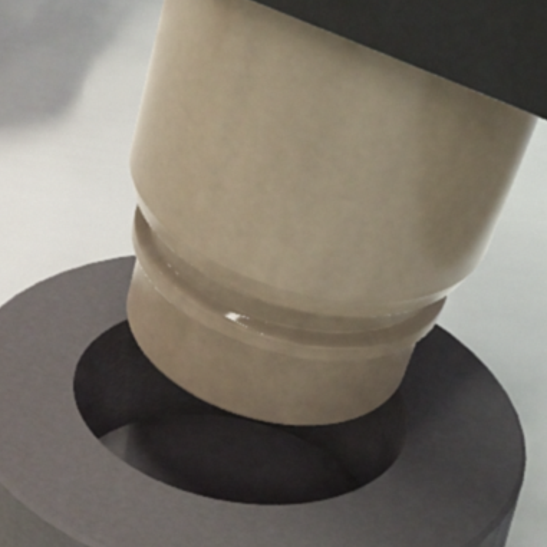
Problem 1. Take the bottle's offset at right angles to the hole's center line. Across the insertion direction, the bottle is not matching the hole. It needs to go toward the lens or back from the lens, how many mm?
Toward the lens, 14.3 mm.
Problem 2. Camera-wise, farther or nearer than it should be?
Farther
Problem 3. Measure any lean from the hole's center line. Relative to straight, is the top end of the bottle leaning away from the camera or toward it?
It leans 3.9 degrees toward the camera.
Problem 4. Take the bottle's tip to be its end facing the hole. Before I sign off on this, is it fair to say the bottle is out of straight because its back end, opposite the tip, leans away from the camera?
No
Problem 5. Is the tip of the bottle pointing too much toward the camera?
No
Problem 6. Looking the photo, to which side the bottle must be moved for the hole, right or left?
Left
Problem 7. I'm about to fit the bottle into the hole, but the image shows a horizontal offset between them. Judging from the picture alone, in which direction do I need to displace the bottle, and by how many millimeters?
Left, 2.3 mm.
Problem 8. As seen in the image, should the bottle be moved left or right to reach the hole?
Left
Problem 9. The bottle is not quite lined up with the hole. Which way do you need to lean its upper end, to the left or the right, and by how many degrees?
To the left, 5.8°
